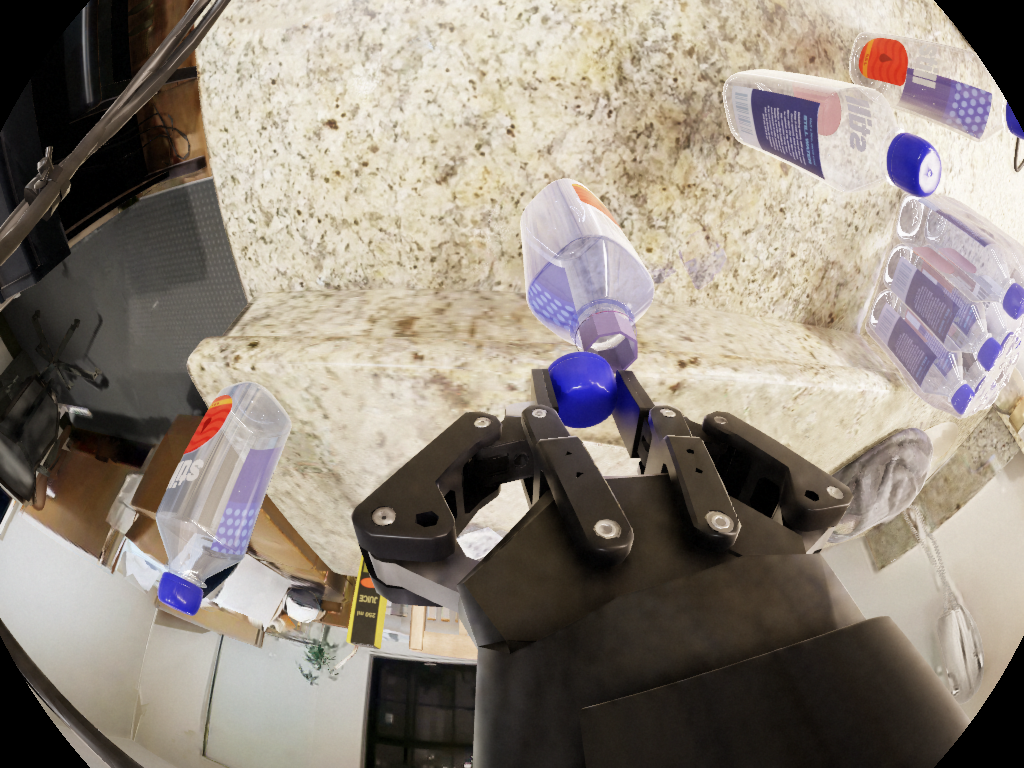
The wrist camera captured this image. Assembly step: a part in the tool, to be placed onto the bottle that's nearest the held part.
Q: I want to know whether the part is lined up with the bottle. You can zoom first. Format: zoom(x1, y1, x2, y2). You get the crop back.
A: zoom(510, 290, 710, 490)
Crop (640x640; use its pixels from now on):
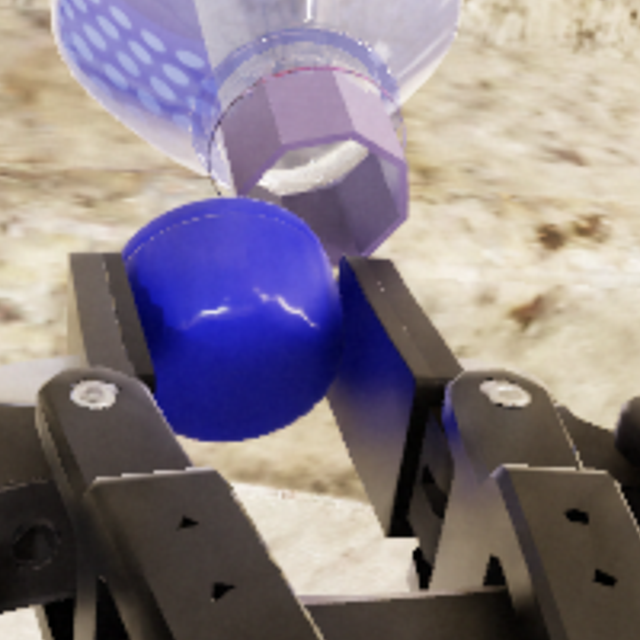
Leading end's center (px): (216, 276)
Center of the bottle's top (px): (324, 206)
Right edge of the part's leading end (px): (323, 249)
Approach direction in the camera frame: [-0.01, -0.69, 0.72]
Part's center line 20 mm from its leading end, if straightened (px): (236, 380)
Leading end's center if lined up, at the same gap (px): (331, 228)
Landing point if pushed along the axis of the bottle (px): (212, 253)
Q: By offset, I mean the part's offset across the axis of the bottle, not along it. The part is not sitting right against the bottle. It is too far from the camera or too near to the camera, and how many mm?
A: Too far from the camera, by 4 mm.
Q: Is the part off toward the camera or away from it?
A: away
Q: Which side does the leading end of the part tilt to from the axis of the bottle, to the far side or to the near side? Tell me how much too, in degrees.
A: Near side, 0.1°
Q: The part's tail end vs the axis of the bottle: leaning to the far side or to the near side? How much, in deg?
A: Far side, 0.1°
